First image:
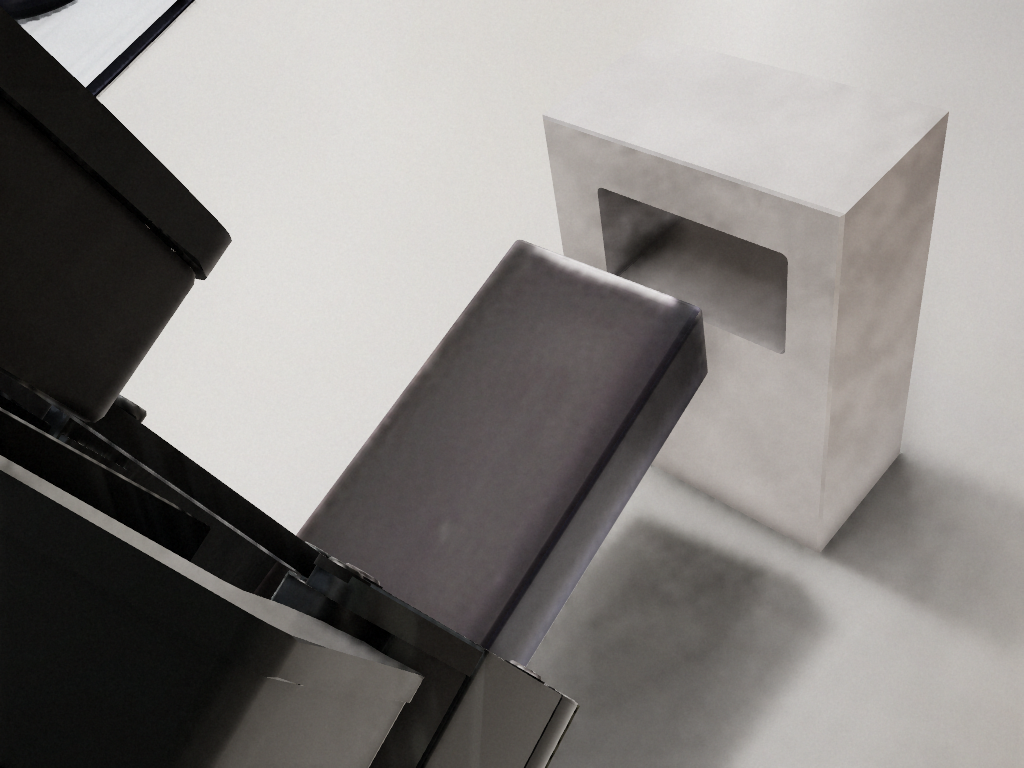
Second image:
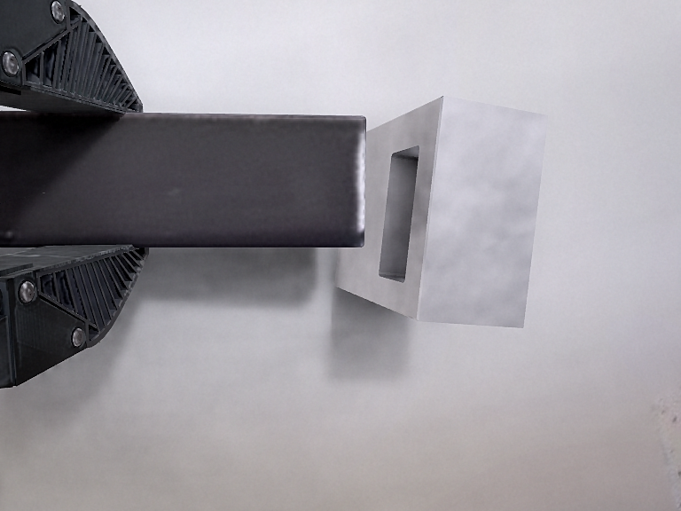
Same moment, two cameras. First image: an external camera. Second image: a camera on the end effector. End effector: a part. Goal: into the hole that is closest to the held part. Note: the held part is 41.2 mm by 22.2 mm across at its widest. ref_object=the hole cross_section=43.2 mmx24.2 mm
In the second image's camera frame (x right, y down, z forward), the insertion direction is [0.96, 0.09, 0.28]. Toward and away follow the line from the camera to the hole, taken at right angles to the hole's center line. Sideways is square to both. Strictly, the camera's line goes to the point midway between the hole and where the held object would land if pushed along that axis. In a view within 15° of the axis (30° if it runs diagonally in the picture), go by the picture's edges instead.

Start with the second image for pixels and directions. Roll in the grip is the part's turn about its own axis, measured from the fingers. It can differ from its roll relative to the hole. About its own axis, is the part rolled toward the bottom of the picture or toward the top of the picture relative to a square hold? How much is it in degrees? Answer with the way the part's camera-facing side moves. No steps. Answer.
down, 1.1 deg
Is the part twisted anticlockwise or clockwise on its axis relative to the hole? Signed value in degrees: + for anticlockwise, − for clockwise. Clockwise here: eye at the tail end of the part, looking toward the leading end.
-5.9
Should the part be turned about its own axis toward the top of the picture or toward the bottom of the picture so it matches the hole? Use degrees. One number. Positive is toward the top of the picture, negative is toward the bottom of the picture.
+5.9
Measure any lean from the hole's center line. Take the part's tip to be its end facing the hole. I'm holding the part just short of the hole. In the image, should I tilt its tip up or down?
Down
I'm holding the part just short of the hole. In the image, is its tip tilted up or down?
Up
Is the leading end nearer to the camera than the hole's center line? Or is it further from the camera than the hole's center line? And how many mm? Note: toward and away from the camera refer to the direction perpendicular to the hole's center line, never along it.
further, 4.9 mm
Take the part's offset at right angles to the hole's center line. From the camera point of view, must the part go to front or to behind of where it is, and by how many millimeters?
To front, 4.9 mm
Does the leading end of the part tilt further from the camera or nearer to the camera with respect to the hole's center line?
nearer
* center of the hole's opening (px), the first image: [689, 269]
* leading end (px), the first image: [613, 303]
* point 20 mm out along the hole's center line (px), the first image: [625, 327]
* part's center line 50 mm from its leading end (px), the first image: [474, 508]
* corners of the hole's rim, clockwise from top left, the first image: [596, 185], [788, 255], [785, 356], [608, 280]
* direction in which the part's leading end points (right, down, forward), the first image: [0.54, -0.76, 0.36]
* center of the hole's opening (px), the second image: [397, 214]
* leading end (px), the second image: [362, 181]
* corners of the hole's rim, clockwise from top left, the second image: [391, 153], [419, 144], [404, 283], [378, 275]
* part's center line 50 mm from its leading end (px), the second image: [209, 180]
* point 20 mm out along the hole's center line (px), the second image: [340, 207]
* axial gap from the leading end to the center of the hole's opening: 12.1 mm
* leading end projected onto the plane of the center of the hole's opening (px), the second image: [396, 186]
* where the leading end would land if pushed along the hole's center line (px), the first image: [650, 270]
